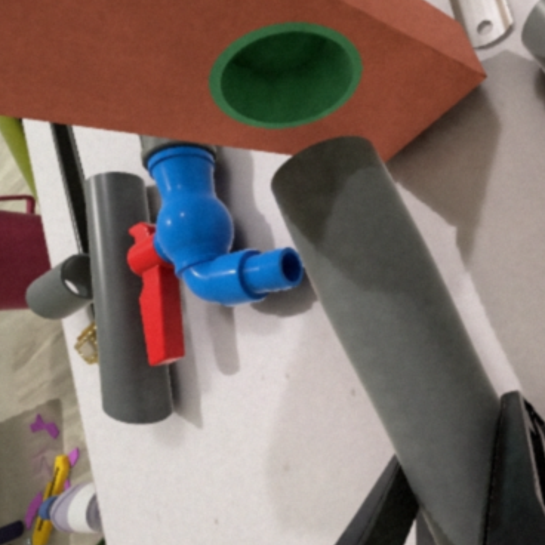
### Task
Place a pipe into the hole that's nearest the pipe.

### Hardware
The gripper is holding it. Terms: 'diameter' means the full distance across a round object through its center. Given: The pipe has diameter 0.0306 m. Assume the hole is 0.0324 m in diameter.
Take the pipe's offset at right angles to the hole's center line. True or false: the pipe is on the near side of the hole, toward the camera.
False
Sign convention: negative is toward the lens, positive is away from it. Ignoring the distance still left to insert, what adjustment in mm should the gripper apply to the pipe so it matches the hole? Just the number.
-15.5
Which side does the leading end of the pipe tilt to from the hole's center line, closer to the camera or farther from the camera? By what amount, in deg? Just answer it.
3° closer
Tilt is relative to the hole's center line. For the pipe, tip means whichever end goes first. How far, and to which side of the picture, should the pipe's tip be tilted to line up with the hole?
7° to the right
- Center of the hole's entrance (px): (290, 83)
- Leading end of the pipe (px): (323, 168)
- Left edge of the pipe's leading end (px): (271, 190)
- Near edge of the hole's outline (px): (274, 34)
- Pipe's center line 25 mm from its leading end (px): (362, 248)
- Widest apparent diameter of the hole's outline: 134 px
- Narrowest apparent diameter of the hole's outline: 89 px
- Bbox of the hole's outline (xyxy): [220, 32, 352, 123]
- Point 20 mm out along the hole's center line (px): (312, 150)
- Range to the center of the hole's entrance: 11.2 cm
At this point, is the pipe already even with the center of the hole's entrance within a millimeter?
No
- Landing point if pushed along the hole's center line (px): (307, 117)
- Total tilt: 7°
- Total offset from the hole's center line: 15.5 mm
